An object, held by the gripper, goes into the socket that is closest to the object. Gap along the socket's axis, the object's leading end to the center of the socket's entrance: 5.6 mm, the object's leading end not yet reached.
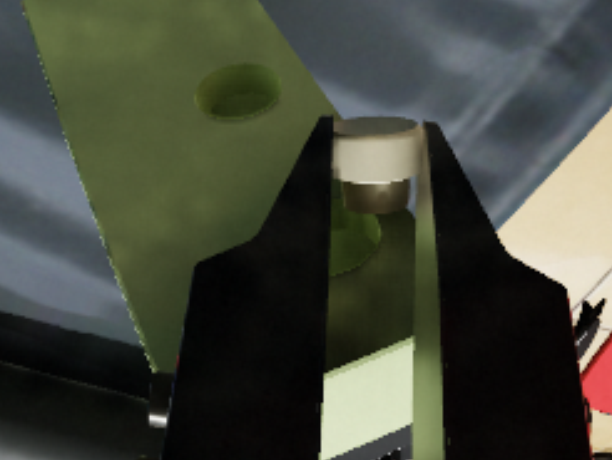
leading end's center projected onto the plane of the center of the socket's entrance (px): (380, 235)
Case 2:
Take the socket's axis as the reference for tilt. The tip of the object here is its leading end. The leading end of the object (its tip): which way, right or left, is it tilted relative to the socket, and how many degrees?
Left, 6°
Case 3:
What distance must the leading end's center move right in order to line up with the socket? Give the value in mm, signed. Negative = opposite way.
-7
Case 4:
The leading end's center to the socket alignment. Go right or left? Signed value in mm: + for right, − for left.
-7
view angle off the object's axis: 73°
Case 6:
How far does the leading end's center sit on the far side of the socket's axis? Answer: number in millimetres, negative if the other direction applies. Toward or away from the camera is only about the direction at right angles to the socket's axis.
-1
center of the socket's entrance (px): (327, 236)
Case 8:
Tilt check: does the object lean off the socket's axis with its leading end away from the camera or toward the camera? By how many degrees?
28° toward
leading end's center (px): (376, 204)
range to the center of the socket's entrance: 14.1 cm
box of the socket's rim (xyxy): [275, 199, 380, 275]
